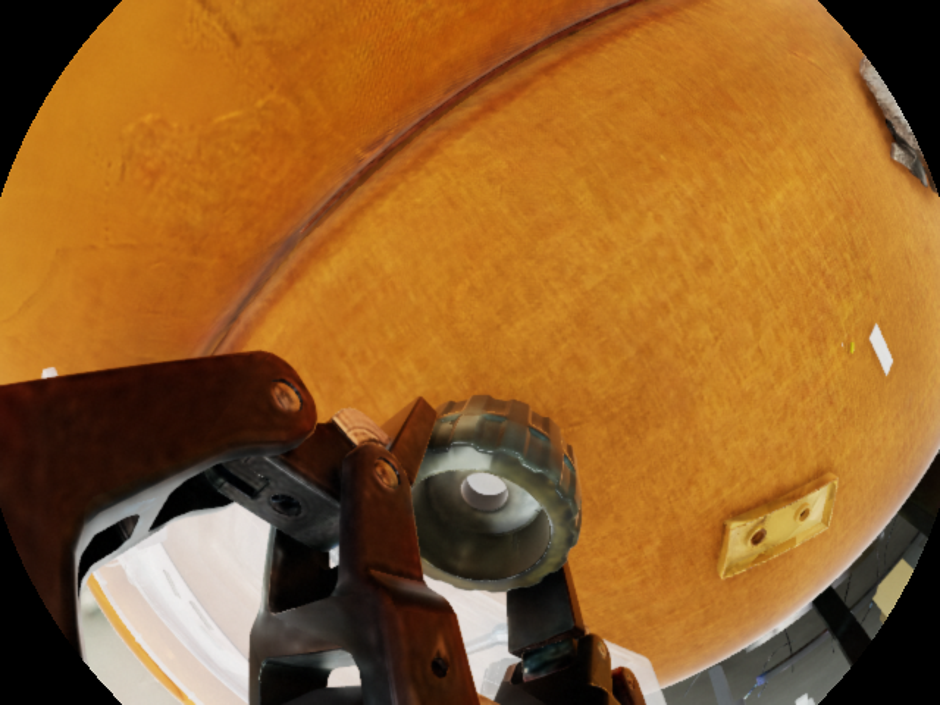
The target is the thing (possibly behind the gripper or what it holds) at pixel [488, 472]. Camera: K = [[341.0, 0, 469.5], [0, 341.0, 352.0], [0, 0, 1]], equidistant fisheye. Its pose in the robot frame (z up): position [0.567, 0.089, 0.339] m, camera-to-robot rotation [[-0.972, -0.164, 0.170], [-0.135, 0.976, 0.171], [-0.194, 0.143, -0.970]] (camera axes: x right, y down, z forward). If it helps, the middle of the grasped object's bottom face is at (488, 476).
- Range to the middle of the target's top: 12.1 cm
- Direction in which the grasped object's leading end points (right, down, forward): [0.19, -0.21, 0.96]
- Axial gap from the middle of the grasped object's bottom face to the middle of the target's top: 2 mm
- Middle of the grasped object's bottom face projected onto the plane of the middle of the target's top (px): (489, 473)
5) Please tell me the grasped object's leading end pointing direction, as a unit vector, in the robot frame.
[0.01, -0.07, -1.00]
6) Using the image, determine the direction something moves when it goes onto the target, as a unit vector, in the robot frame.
[0.00, 0.00, -1.00]
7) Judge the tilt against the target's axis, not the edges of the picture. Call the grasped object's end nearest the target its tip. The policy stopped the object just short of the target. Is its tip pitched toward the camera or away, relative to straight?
Its tip is pitched toward the camera.
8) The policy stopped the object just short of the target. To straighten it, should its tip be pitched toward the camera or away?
Its tip should be pitched away from the camera.
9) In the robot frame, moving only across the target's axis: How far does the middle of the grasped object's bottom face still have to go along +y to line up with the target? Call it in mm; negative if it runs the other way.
0
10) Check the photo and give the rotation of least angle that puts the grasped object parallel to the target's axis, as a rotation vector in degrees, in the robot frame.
[4, 1, 0]
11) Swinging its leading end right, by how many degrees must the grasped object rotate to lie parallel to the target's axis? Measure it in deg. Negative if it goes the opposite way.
1
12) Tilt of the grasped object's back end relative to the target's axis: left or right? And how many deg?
1° right
